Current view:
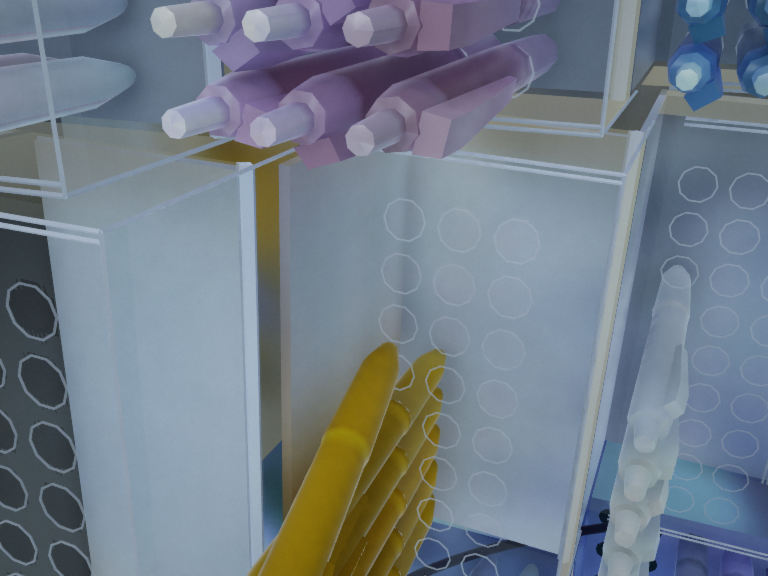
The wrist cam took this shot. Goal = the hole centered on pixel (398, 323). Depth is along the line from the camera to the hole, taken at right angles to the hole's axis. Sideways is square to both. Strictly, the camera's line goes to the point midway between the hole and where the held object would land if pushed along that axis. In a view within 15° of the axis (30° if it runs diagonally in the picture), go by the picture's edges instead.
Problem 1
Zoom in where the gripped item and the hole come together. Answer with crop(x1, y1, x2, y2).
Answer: crop(310, 300, 430, 420)
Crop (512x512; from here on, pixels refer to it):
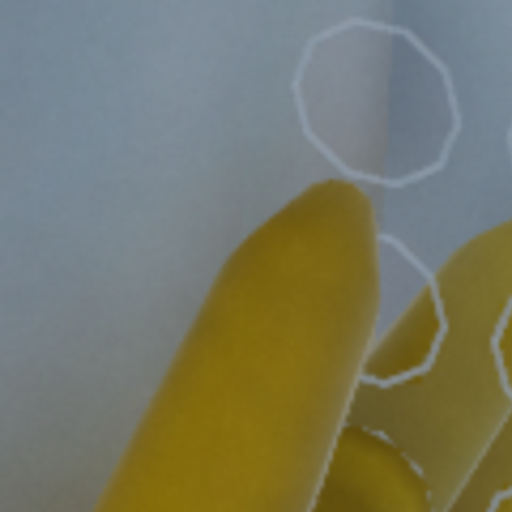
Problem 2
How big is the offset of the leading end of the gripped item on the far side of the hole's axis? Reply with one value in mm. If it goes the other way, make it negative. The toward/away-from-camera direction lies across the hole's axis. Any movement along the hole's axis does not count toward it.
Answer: 5.7
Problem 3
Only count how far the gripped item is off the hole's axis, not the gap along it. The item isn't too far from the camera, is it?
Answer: Yes, it is.
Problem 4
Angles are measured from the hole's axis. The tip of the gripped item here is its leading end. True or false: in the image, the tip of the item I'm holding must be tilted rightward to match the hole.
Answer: True
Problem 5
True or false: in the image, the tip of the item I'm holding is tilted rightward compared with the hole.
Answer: False
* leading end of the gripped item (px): [345, 193]
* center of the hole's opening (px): [376, 101]
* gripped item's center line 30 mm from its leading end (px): [243, 436]
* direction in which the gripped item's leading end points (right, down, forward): [0.22, -0.45, 0.87]
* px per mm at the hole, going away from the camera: 12.0
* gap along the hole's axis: 2.7 mm
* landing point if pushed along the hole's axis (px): [359, 178]
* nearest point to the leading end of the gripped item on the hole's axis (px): [362, 116]
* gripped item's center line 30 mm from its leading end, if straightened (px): [170, 391]
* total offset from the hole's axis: 6.4 mm
